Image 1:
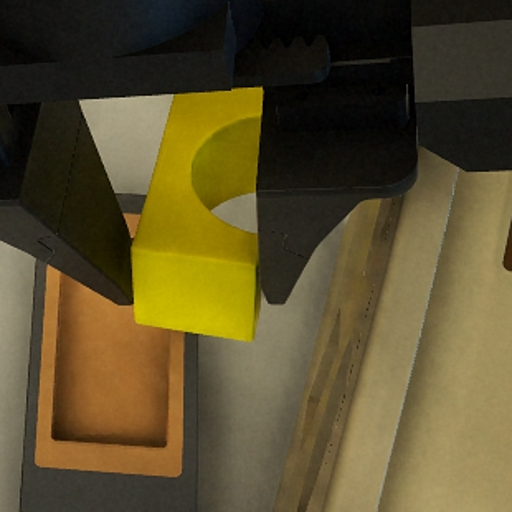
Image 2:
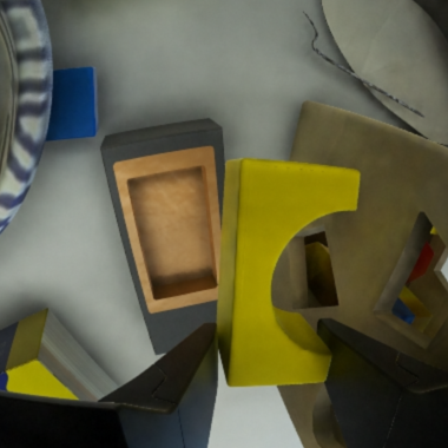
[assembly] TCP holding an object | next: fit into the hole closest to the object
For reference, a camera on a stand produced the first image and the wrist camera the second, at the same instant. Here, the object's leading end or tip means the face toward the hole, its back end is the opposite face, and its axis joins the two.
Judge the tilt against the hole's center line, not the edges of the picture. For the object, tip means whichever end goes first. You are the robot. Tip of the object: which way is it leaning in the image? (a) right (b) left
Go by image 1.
a

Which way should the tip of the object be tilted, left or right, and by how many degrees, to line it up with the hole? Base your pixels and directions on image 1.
Left, 7 degrees

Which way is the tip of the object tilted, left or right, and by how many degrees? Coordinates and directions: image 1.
Right, 7 degrees

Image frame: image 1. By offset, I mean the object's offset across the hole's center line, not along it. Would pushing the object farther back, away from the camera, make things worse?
Yes

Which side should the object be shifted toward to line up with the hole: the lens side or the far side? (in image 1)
the lens side

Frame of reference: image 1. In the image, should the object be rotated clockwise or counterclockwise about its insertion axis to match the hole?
counterclockwise

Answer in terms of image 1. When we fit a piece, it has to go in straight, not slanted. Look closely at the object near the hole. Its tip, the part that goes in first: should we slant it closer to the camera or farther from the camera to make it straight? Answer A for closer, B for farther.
B

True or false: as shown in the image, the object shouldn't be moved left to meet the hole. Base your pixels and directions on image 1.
False

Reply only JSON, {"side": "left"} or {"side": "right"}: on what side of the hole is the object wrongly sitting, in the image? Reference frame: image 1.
{"side": "right"}
